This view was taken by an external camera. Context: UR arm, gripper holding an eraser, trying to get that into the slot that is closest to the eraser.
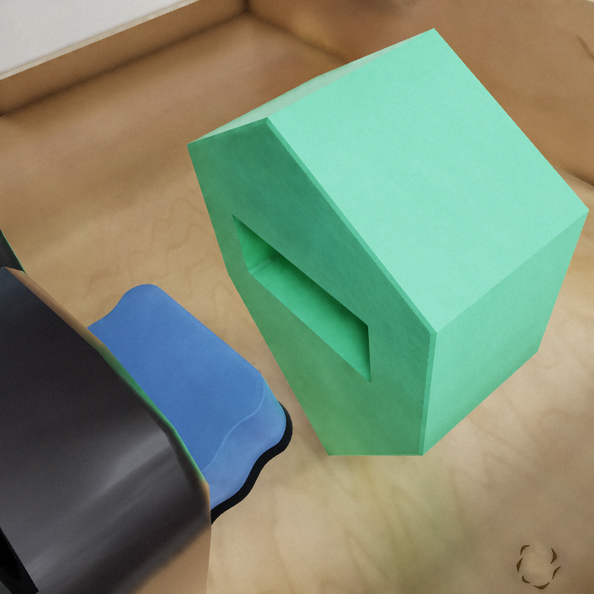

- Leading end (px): [223, 345]
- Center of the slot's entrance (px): [298, 294]
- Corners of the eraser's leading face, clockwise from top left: [153, 279], [268, 376], [297, 415], [189, 323]
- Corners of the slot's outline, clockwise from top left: [231, 213], [368, 326], [371, 383], [248, 272]
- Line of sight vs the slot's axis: 70 deg
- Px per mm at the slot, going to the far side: 1.3
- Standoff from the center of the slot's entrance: 24.0 mm
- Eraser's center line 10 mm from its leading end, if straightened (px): [189, 369]
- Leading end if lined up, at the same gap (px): [223, 346]
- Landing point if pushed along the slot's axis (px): [298, 294]
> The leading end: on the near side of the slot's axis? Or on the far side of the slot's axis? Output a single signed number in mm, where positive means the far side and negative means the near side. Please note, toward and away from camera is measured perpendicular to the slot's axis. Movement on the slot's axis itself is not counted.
-0.2
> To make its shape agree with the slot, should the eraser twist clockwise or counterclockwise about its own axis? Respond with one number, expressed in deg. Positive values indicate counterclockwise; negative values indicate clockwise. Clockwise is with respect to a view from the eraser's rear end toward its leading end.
-1
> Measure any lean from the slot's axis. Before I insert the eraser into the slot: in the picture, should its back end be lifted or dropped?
Lifted
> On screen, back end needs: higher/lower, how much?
Higher, 11°
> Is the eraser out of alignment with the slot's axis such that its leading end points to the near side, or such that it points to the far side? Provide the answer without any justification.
Near side
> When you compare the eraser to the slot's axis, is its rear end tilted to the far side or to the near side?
Far side
